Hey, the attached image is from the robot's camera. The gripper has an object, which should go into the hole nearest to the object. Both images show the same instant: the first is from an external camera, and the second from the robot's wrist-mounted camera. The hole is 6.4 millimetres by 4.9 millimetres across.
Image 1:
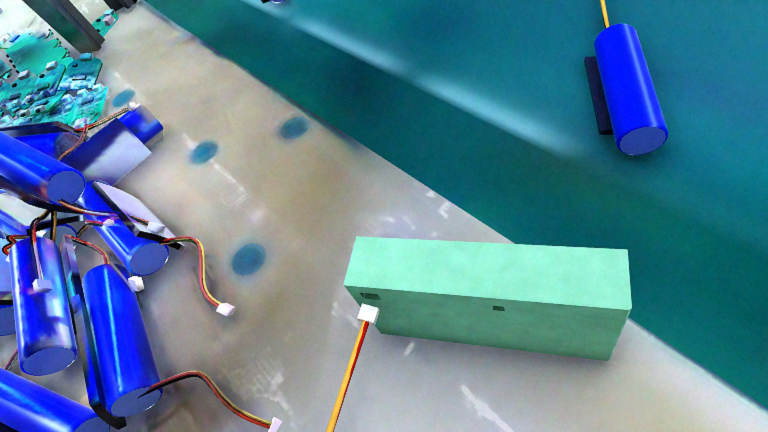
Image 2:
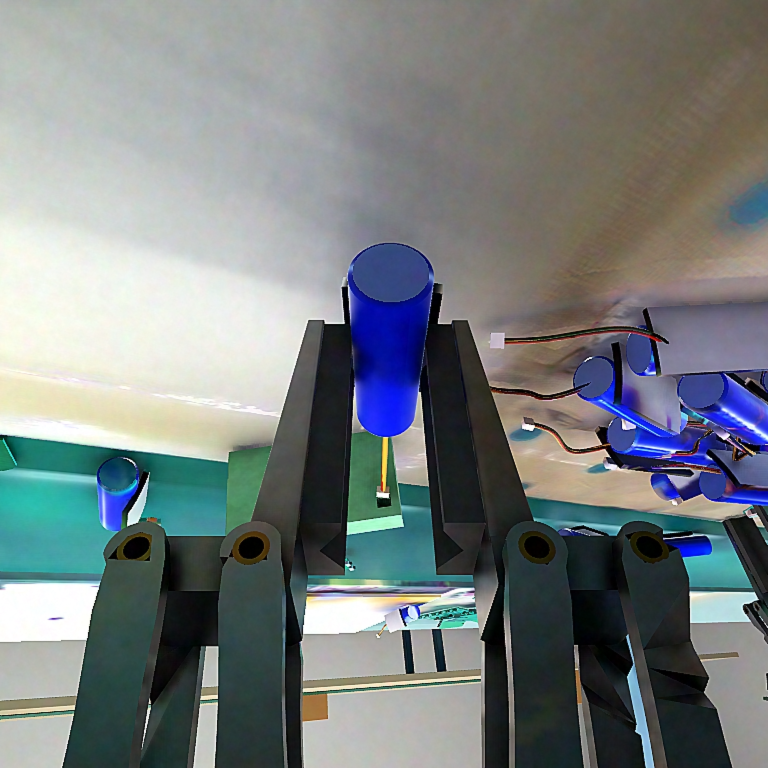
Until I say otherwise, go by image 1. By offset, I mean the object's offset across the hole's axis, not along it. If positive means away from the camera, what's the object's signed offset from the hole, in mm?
+3 mm

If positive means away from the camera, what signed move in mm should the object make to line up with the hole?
-3 mm

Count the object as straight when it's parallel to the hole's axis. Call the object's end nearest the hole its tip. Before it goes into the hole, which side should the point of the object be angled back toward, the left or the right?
It should be angled back toward the left.

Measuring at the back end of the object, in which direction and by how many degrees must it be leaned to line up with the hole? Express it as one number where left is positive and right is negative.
-6°

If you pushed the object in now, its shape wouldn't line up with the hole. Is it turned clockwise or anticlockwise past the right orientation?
It's turned clockwise past it.

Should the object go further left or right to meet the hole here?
left

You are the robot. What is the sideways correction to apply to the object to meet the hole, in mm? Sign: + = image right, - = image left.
-1 mm
